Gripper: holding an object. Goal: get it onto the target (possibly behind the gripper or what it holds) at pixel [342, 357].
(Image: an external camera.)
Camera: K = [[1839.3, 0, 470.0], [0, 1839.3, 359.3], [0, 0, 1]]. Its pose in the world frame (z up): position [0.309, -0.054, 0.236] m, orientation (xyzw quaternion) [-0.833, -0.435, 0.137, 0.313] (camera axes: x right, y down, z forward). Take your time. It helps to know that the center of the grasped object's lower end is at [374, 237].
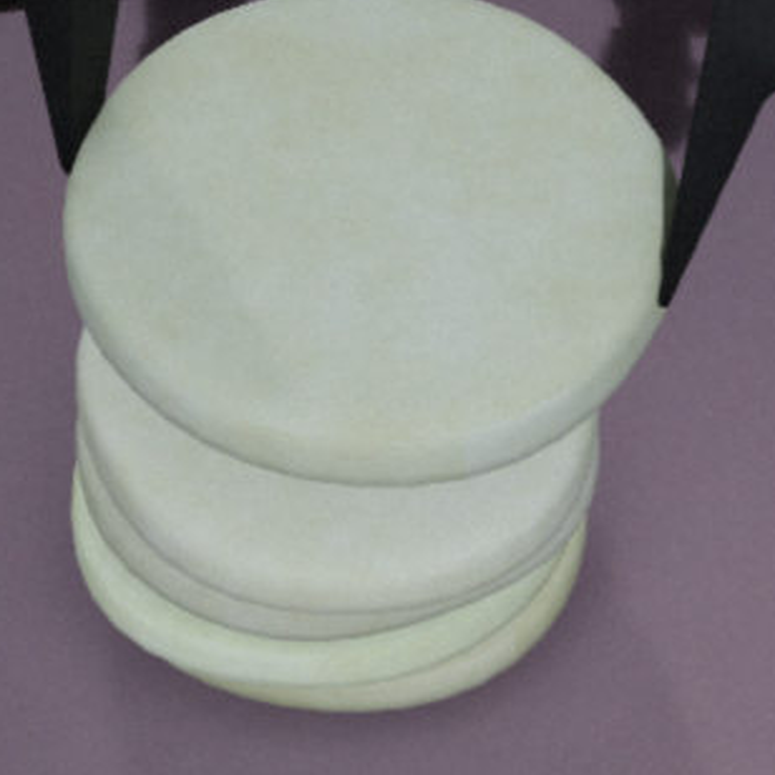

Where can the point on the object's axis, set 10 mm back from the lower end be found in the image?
[374, 180]
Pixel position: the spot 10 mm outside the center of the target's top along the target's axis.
[341, 309]
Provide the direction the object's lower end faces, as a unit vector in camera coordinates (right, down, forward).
[-0.04, 0.62, 0.78]
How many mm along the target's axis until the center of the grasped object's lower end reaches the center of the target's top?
32.8 mm
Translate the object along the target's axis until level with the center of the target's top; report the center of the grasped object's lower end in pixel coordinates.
[373, 404]
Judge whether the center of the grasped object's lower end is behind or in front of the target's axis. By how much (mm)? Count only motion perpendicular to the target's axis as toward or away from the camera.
In front, 8.4 mm
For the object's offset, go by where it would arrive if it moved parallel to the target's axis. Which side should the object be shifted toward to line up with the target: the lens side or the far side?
the far side
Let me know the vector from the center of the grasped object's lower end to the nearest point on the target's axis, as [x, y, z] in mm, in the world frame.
[-9.4, 1.0, 0.0]
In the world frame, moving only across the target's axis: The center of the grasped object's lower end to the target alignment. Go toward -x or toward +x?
-x
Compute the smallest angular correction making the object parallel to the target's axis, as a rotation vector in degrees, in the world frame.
[-1, -1, 0]
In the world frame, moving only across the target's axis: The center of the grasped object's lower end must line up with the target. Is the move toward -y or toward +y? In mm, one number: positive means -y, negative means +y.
-1.0
